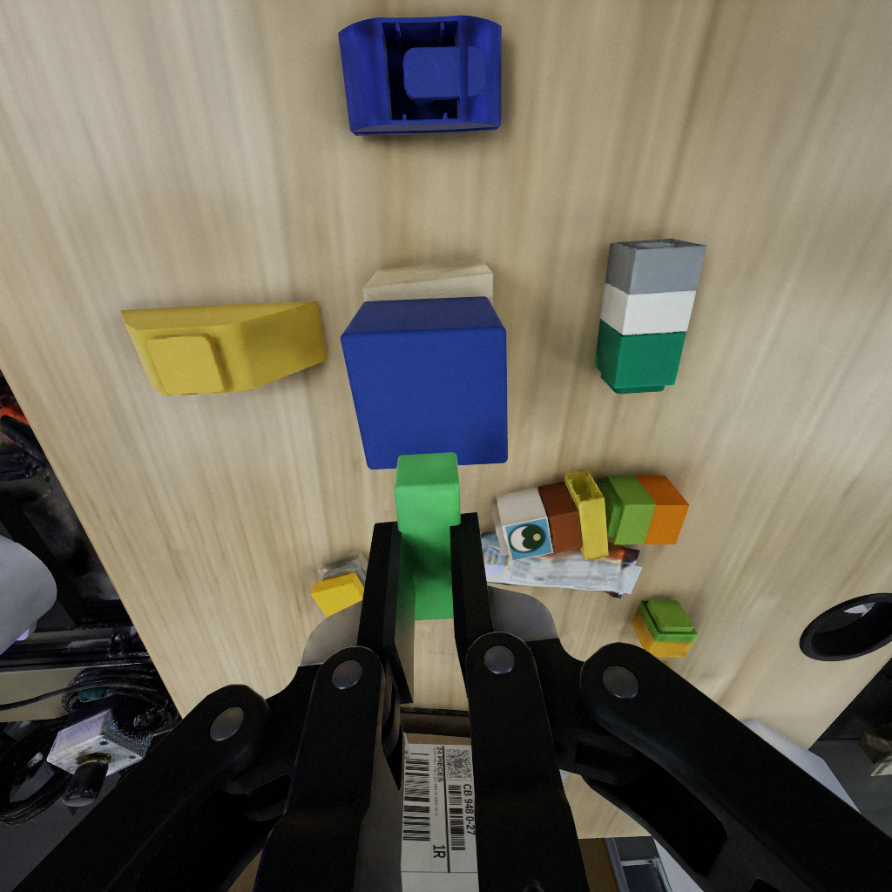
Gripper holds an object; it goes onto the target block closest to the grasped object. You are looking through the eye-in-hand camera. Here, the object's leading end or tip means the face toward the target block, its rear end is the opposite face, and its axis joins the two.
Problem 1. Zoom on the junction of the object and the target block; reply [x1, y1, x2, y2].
[210, 290, 580, 660]
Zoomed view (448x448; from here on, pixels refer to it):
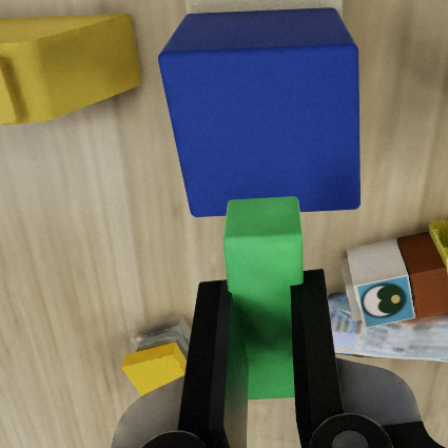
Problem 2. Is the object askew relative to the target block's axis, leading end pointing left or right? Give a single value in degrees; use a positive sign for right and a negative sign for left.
0
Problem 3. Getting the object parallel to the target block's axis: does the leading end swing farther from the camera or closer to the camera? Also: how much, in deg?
0 degrees
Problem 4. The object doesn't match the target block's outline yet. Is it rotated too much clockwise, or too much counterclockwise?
It's rotated too much clockwise.
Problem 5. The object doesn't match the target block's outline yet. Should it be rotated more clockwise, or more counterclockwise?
It should be rotated more counterclockwise.
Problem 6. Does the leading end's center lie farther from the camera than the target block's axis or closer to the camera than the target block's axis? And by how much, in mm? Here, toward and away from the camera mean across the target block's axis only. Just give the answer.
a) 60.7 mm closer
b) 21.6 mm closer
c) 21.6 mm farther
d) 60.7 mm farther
c
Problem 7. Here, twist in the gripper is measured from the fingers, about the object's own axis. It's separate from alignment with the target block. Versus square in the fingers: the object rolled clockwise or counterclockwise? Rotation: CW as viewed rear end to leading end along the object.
clockwise
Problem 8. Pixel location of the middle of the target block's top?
(267, 140)
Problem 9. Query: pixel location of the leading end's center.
(268, 282)
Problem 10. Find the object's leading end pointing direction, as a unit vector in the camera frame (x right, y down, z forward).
[-0.04, -0.51, 0.86]
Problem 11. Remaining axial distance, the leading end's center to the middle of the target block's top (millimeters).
34.4 mm
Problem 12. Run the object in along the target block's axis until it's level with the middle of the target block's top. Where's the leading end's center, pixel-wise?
(266, 206)
